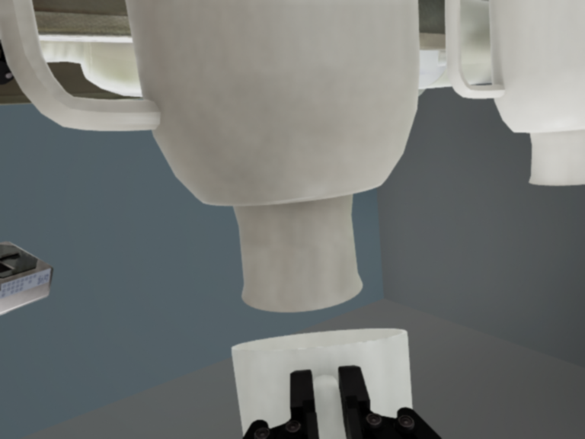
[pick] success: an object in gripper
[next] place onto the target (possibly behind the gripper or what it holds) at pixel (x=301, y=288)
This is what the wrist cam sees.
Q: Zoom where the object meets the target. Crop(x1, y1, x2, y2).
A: crop(160, 189, 410, 439)
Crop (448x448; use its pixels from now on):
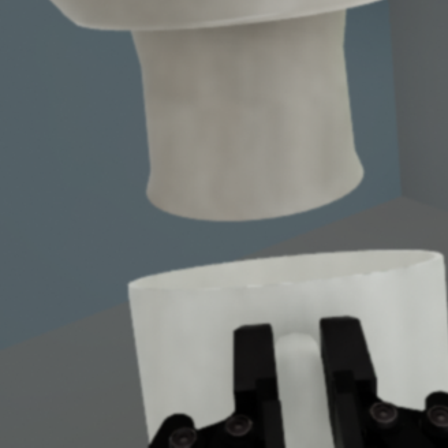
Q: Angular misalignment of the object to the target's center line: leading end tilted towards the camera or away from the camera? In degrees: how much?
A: 21° away
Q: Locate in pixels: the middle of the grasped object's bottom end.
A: (284, 267)
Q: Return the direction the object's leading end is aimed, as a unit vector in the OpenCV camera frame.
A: [-0.09, -0.98, 0.18]
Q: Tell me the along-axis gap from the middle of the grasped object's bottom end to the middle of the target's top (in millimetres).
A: 28.6
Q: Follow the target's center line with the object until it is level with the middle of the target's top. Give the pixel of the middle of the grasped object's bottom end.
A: (275, 175)
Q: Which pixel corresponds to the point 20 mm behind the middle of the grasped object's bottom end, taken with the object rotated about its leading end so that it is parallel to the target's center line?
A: (290, 329)
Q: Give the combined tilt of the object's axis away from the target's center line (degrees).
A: 21
